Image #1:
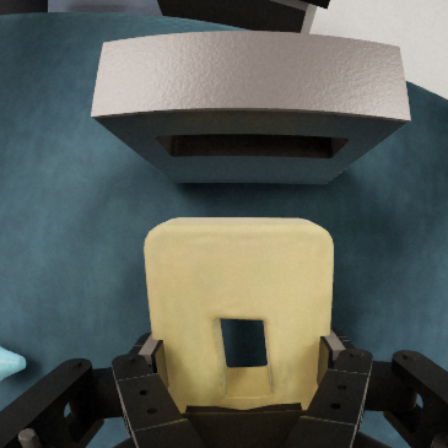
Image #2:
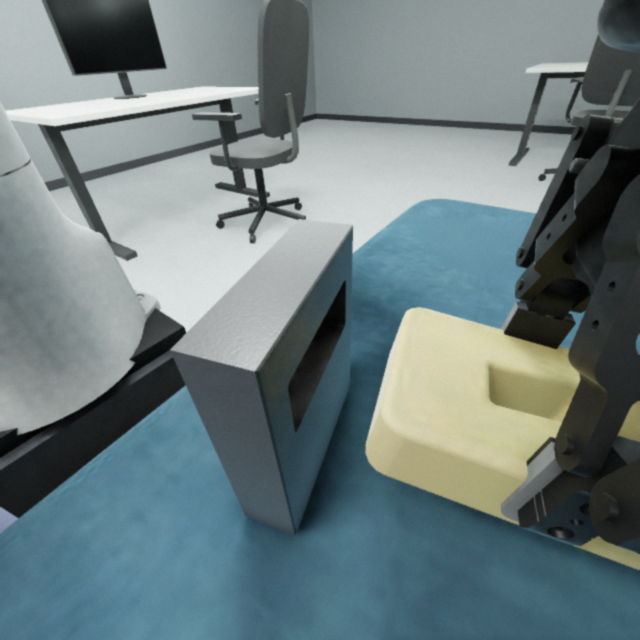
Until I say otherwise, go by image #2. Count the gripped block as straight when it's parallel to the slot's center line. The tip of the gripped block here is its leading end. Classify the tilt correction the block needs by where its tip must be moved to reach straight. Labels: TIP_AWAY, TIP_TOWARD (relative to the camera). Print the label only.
TIP_AWAY

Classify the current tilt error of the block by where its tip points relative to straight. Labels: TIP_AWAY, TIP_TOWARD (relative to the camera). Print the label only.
TIP_TOWARD

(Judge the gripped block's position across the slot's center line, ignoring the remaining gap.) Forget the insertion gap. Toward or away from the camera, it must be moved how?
Away from the camera

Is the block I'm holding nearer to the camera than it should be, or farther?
It's nearer than it should be.

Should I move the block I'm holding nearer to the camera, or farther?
I should move it farther.

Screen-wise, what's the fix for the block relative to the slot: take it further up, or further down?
Take it further up on the screen.

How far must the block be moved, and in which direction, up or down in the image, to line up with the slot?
5.3 mm up

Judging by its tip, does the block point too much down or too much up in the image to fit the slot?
up

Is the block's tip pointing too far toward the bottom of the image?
No
